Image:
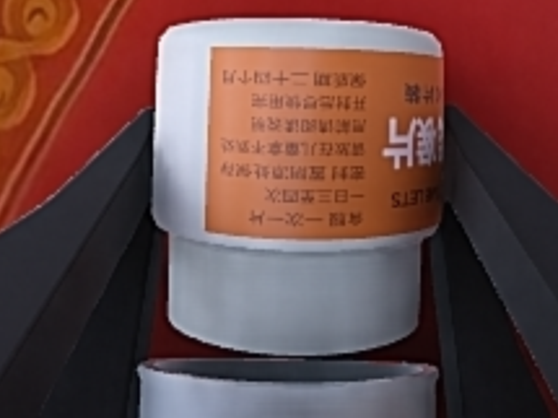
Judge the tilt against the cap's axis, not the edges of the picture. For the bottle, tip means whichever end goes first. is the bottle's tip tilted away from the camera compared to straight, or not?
yes

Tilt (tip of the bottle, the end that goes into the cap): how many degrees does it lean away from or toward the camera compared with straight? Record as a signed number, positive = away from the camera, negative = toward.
15°
